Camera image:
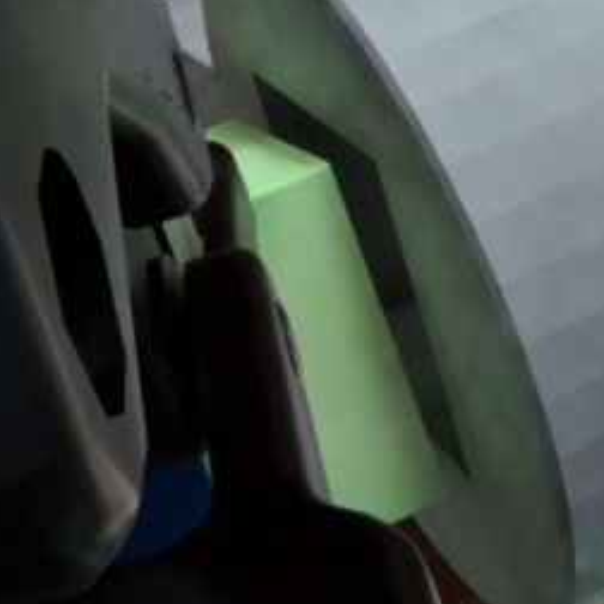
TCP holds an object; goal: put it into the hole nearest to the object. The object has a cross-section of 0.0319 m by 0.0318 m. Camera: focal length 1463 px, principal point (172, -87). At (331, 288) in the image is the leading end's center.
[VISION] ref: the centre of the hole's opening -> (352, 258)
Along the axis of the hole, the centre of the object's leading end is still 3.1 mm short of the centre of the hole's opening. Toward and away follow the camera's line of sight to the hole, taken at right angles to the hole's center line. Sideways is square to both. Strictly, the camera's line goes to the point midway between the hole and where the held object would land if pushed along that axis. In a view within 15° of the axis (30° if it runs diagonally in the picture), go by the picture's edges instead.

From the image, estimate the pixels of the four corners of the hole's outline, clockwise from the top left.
(250, 69), (375, 160), (472, 481), (334, 333)
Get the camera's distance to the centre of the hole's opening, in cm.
14.9 cm
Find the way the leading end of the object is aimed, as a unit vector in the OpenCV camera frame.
[0.91, -0.35, 0.21]
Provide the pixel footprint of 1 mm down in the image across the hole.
10.5
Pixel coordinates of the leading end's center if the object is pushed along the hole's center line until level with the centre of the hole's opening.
(359, 275)
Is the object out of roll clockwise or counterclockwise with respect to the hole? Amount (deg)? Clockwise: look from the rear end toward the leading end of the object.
Counterclockwise, 10°
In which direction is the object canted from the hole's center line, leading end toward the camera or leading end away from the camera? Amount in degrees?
0°
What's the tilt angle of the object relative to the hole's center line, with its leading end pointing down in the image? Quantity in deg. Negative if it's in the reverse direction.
0
